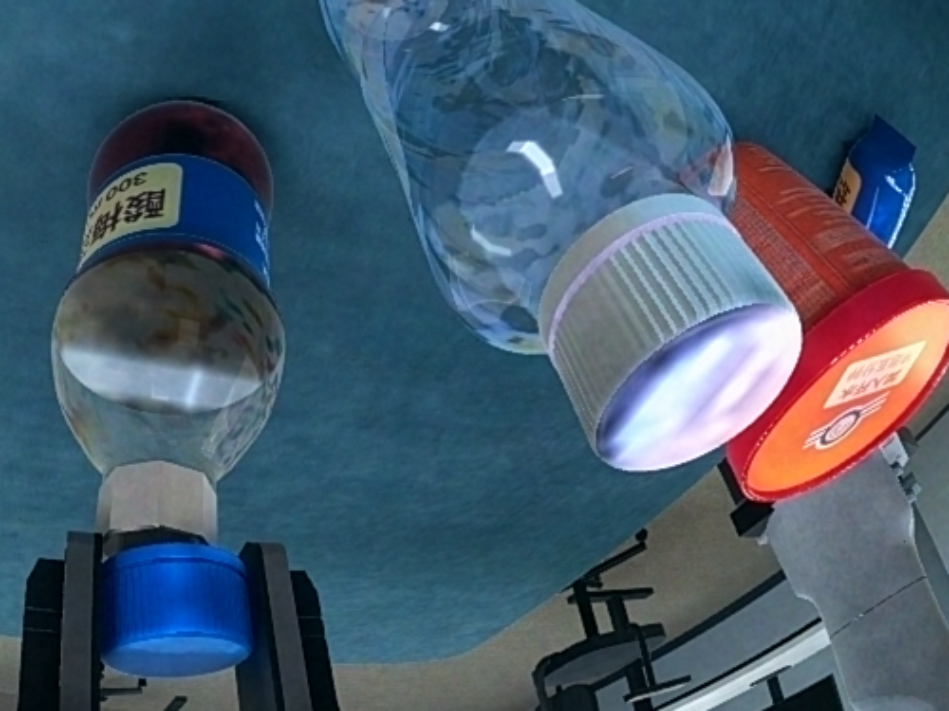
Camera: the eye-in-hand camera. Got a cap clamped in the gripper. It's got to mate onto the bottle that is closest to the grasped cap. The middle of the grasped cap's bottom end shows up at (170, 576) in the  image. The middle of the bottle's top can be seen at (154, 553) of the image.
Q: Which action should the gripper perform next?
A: Tilt the cap's back end 5° left, pivoting on its leading end. Move the cap 3.4 mm left and 2.2 mm closer to the camera. Then push it straight on.
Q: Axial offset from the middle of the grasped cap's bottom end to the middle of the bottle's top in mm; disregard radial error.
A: 4.1 mm
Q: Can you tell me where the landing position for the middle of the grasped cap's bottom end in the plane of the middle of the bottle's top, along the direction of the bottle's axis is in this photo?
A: (171, 558)
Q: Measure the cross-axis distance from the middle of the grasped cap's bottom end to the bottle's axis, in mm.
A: 4.1
